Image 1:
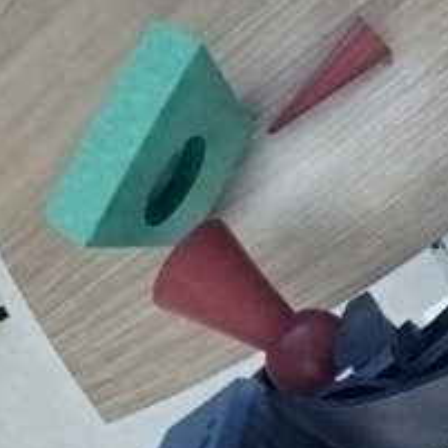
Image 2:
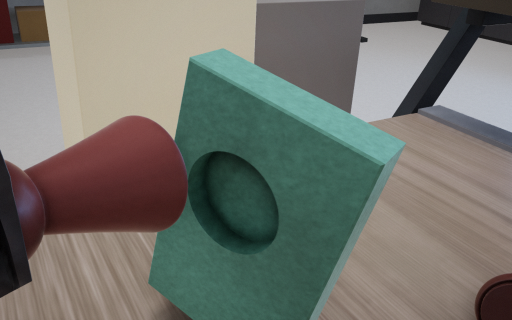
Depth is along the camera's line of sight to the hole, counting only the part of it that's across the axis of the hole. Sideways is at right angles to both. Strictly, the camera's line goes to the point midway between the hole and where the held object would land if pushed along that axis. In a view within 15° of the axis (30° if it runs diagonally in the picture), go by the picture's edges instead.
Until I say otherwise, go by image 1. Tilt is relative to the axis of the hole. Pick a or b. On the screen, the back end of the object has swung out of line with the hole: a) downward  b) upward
a
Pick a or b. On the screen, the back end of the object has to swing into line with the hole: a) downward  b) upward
b
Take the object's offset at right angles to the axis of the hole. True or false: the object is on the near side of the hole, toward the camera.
True
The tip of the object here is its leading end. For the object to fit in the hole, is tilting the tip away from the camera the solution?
No
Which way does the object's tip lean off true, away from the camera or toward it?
Away
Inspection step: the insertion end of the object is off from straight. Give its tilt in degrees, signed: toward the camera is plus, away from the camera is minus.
-7°
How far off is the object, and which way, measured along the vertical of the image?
22.9 mm toward the bottom
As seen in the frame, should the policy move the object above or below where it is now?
Above
